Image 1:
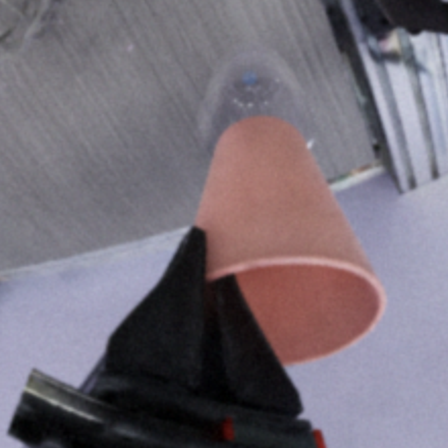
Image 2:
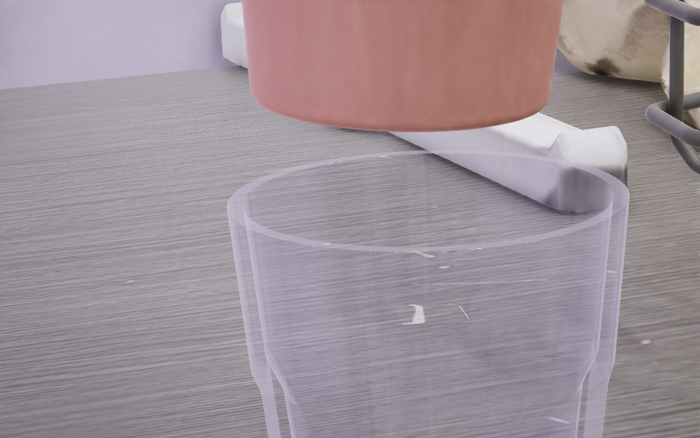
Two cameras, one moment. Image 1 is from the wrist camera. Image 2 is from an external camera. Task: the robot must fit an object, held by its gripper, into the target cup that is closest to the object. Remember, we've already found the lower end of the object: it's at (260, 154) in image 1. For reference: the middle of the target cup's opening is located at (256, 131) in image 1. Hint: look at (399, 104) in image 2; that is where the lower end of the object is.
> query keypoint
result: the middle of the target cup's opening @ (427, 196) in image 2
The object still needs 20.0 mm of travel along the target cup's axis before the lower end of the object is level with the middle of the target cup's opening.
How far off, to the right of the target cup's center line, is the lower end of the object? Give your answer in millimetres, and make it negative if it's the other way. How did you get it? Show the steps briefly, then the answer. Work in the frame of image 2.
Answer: Leading end at (399, 104), target cup at (427, 196)
Gap along the axis ≈ 20.0 mm
Pushed straight in, it lands at (402, 198)
Its miss has a component of 24.7 px to the left
Scale that way ≈ 4.81 px/mm
Offset = 24.7 / 4.81 = 5.1 mm
Final answer: -5.1

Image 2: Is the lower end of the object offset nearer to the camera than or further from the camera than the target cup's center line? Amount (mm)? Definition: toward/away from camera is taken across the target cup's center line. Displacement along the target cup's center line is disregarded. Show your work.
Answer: Image 2: leading end at (399, 104), target cup at (427, 196)
Image 1: leading end at (260, 154), target cup at (256, 131)
Let g be the gap along the axis, d the offset away from image 2's camera, and s the offset to the right in image 2
s ≈ -5.1 mm
In image 2 it looks 19.0 mm out along the axis: 0.97 g + 0.25 d = 19.0
In image 1 it looks 1.2 mm across the axis (right is positive): -1.0 d + 0.02 s = 1.2
Solving: g = 19.9 mm, d = -1.3 mm
Final answer: 1.3 mm nearer

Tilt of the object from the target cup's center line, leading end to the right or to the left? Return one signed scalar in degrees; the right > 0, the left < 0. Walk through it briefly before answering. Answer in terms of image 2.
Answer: Leading end at (399, 104)
10 mm back along its center line: (400, 56)
If it were straight, that would be at (398, 56)
The difference has a component of 2.8 px to the right
At about 4.9 px/mm, that's 2.8 / 4.9 = 0.6 mm
Its rear end leans asin(0.6 / 10) = 3° that way, so its leading end points to the left
Final answer: -3
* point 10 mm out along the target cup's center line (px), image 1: (257, 139)
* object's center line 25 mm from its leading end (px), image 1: (263, 177)
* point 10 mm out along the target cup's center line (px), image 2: (425, 149)
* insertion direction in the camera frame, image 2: [0.04, 0.96, 0.26]
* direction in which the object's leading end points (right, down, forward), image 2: [-0.02, 0.96, 0.26]
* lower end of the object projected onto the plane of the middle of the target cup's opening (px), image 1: (259, 137)

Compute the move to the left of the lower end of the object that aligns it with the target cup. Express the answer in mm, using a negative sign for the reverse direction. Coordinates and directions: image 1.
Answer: 1.2

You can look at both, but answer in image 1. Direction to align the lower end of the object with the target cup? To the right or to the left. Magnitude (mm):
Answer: 1.2 mm left
